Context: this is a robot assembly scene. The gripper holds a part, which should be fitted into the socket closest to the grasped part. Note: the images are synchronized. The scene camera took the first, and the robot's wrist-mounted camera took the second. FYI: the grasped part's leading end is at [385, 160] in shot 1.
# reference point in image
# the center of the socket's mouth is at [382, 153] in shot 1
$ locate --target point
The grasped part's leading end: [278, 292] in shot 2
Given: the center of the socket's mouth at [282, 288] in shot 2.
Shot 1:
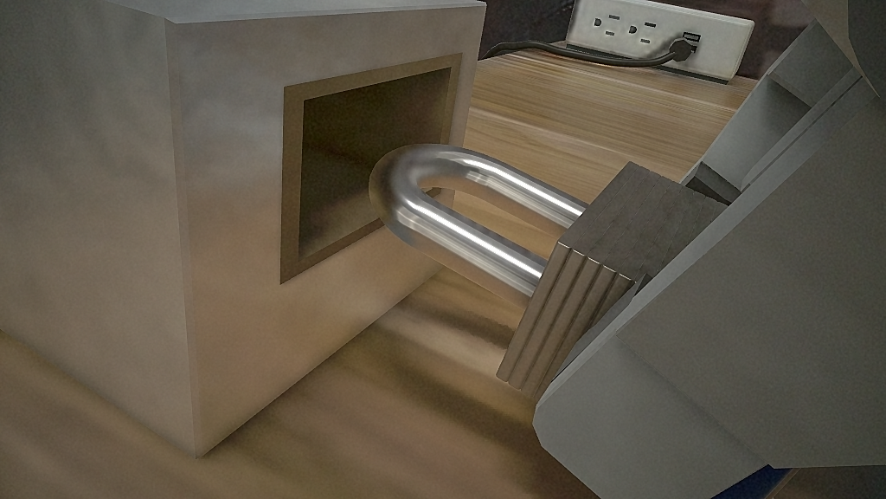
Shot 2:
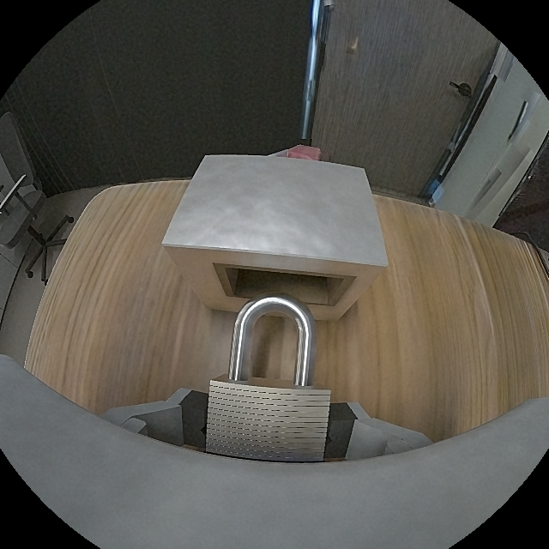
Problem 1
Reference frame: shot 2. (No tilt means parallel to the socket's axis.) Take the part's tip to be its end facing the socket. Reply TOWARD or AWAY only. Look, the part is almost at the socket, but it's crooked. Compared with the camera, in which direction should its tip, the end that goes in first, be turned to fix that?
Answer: AWAY
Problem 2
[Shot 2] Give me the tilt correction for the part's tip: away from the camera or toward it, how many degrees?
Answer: Away from the camera, 8.7°
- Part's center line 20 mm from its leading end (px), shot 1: [482, 211]
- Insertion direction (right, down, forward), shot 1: [-0.86, -0.34, 0.37]
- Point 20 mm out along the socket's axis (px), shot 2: [278, 336]
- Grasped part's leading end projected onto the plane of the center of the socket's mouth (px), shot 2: [278, 288]
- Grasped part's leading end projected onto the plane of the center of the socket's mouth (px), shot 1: [377, 157]
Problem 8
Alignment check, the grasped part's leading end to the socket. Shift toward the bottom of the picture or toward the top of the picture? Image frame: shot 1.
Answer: Up
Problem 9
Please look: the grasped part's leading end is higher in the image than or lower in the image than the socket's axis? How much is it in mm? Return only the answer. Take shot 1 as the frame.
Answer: 0.9 mm lower
